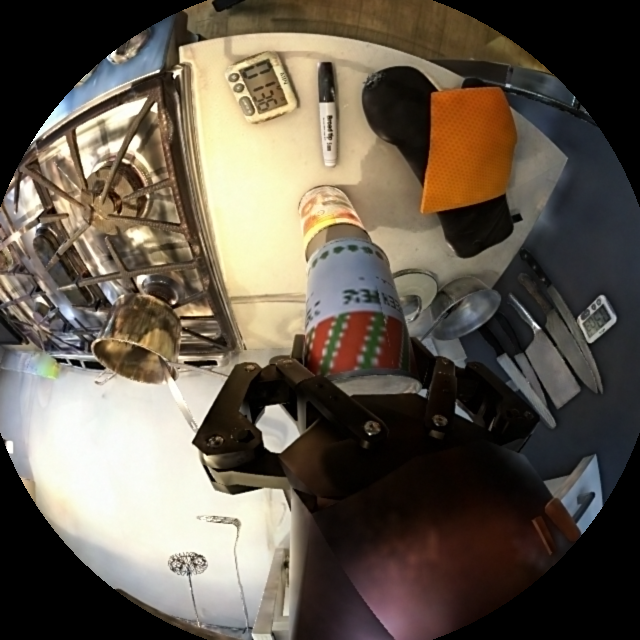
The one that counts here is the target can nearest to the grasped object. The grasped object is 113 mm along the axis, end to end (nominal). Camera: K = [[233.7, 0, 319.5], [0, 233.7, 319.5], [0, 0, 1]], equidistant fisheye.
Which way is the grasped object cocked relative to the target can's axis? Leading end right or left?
Right
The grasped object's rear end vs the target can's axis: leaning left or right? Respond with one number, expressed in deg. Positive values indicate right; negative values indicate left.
-7
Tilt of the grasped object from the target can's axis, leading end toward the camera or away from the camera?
Away
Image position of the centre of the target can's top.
[339, 252]
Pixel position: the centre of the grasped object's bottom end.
[348, 272]
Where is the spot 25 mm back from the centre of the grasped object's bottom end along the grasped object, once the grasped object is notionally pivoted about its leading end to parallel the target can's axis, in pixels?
[354, 292]
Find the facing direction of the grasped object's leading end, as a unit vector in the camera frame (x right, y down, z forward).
[0.00, -0.80, 0.60]
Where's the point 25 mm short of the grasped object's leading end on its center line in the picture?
[351, 292]
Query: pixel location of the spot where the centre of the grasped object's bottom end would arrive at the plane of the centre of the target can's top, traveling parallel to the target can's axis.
[337, 241]
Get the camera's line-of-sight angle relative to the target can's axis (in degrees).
40 degrees
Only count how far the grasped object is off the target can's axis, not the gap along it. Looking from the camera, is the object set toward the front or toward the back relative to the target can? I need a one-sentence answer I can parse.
It is set toward the front.
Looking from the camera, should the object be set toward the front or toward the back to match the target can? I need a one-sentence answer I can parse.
It should be set toward the back.
